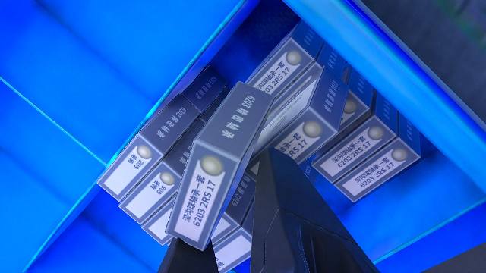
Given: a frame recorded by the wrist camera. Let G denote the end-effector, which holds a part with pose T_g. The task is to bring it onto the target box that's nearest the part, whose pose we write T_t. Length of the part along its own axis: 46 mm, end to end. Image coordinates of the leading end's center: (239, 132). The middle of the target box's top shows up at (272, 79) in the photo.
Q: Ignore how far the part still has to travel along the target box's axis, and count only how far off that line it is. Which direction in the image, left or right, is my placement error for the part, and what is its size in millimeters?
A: Left, 2 mm
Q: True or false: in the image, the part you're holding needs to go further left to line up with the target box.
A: False
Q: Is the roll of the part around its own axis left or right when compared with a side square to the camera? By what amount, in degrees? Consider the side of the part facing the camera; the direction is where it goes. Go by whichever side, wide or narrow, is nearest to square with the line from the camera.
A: 8° left
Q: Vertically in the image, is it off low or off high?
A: Low
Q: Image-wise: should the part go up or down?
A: Up
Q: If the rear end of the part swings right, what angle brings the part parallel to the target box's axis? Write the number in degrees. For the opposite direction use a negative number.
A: 0
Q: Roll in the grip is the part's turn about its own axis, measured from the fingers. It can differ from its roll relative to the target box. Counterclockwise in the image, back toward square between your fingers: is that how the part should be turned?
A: No
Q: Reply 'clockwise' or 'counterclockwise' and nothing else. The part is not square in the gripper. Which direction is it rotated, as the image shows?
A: counterclockwise
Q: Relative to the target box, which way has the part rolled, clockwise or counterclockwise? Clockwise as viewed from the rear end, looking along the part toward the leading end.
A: counterclockwise
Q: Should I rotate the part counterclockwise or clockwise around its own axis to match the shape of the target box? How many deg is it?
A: 20° clockwise
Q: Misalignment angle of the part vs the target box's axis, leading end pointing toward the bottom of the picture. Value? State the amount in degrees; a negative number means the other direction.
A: -1
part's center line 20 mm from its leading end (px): (224, 158)
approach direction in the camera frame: [0.29, -0.48, 0.82]
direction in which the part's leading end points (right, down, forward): [0.29, -0.50, 0.82]
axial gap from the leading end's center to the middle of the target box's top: 47 mm
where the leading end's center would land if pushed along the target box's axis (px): (267, 88)
